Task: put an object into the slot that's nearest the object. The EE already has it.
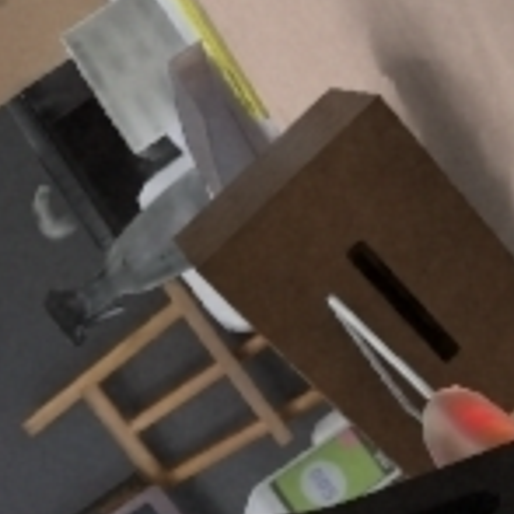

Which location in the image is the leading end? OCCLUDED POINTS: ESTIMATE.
x=365, y=349

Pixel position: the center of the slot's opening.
x=405, y=303

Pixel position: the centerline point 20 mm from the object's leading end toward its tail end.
x=399, y=379

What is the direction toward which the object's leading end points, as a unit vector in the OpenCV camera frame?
[-0.37, -0.16, 0.91]

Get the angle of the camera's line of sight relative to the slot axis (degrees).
26

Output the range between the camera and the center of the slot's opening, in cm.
20.6 cm

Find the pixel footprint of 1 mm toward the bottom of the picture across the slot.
4.6

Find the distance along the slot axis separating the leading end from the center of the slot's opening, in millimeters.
1

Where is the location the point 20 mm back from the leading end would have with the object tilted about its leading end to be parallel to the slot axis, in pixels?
x=399, y=379

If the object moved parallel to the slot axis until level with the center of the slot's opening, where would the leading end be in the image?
x=364, y=348

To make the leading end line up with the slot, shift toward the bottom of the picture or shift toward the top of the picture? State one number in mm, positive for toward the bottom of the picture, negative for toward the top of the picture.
-9

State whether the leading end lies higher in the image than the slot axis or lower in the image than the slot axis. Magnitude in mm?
9 mm lower

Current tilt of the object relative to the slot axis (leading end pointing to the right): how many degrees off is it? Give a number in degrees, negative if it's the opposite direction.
0

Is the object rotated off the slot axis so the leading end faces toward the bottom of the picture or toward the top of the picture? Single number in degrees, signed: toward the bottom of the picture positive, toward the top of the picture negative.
0

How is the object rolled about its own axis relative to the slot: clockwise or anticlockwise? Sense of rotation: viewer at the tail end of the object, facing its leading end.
Clockwise

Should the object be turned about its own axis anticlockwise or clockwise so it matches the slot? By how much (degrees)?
8° anticlockwise

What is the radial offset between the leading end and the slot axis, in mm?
13
